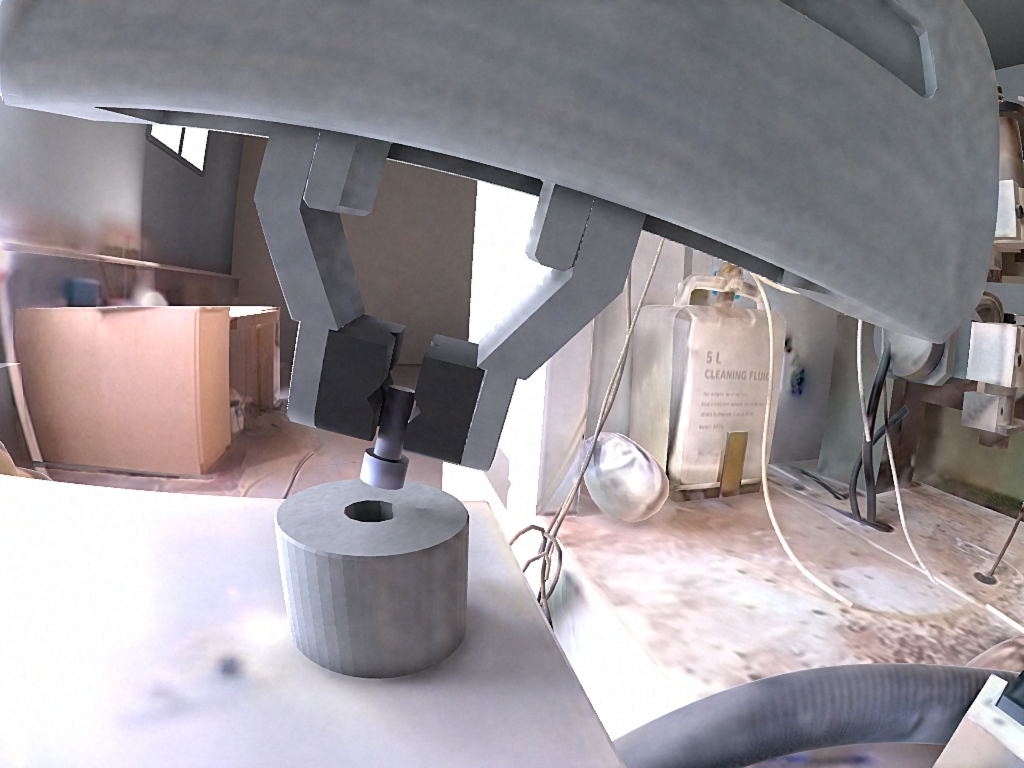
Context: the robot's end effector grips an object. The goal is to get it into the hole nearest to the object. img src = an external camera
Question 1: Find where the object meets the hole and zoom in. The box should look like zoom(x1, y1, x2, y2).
zoom(260, 330, 490, 560)
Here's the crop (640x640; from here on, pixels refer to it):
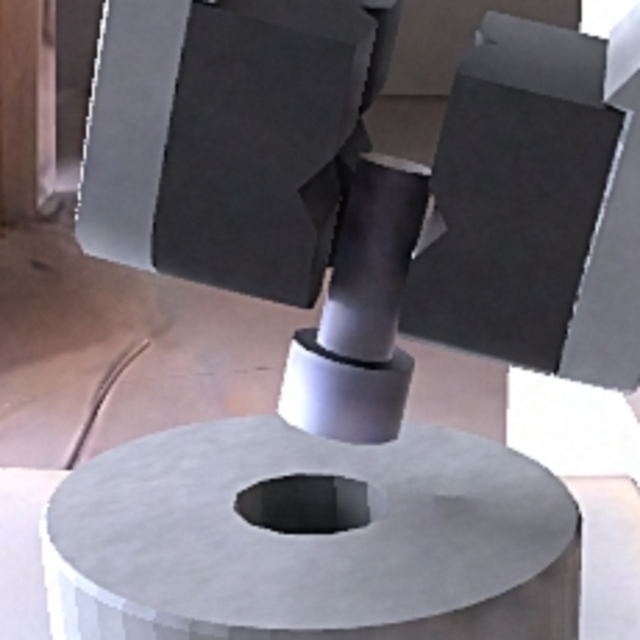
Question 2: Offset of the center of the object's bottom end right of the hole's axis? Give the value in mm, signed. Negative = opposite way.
1.9
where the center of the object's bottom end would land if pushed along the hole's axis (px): (339, 486)
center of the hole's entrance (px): (310, 503)
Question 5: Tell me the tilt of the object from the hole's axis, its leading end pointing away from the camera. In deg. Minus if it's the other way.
-1
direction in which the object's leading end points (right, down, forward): [-0.26, 0.96, 0.07]
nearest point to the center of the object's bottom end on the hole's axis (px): (308, 435)
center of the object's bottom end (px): (338, 420)
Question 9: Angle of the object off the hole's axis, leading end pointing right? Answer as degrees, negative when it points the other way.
-13
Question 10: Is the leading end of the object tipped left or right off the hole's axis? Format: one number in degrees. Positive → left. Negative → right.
13
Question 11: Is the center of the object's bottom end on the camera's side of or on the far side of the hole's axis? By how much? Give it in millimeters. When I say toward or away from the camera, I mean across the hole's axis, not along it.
far side, 2.6 mm
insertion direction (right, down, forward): [-0.06, 0.99, 0.15]
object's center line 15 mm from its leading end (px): (390, 192)
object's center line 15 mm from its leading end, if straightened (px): (337, 186)
